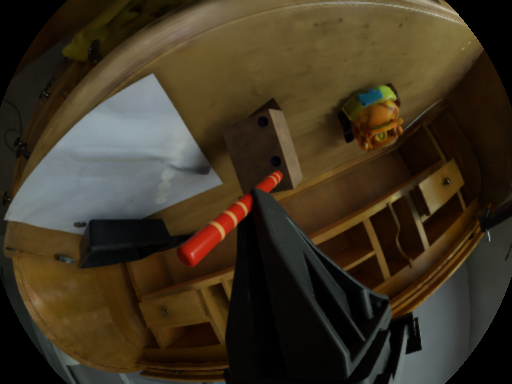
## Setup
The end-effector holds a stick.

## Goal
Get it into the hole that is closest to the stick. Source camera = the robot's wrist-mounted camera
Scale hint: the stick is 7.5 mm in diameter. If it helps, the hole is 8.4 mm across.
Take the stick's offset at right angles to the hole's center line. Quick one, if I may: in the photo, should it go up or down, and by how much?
Up, 4.2 mm

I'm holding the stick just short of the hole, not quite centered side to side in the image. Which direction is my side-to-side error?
Rightward.

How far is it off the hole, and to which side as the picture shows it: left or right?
8.7 mm to the right

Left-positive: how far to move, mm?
8.7 mm
